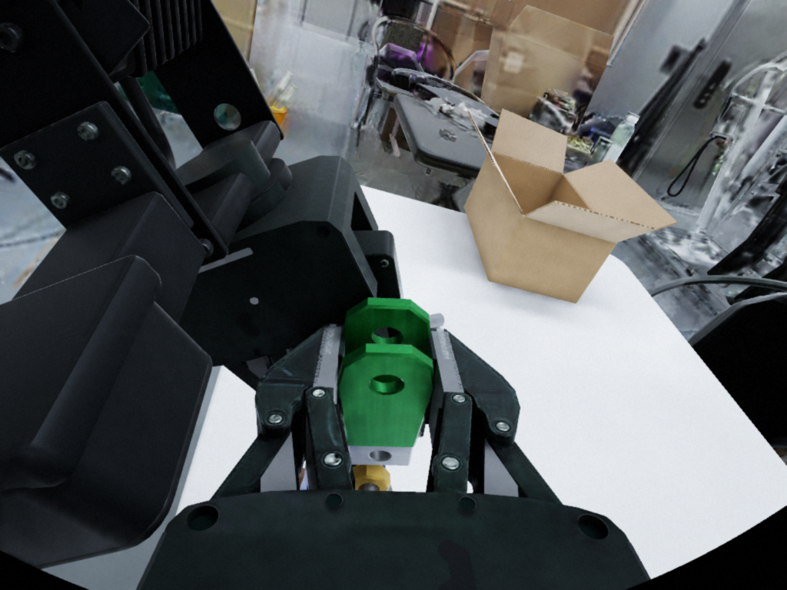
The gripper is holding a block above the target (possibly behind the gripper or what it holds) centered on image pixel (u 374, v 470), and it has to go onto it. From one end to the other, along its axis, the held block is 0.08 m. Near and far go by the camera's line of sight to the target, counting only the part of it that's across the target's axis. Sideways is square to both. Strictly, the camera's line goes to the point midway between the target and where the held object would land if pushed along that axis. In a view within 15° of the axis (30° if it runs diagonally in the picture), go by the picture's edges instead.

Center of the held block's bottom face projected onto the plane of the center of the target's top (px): [369, 465]
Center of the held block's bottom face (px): [379, 444]
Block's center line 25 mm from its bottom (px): [381, 414]
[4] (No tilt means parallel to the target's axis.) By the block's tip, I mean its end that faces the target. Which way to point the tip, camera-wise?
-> Toward the camera.
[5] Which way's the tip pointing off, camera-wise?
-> Away from the camera.
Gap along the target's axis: 0.0157 m
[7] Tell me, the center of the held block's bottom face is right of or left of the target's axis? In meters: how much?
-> 0.0031 m left
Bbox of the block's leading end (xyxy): [347, 423, 409, 466]
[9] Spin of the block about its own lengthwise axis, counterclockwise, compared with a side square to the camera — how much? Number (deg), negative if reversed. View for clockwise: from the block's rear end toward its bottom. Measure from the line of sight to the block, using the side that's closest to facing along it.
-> 4
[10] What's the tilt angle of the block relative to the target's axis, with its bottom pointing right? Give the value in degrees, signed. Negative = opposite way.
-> 10
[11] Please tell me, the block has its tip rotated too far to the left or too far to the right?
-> Too far to the right.
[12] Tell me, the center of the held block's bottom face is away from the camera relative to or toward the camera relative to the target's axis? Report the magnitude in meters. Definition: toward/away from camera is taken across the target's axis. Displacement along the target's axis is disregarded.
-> 0.0009 m away
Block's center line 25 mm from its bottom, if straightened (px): [397, 406]
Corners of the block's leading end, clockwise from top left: [350, 423], [408, 424], [409, 466], [347, 465]
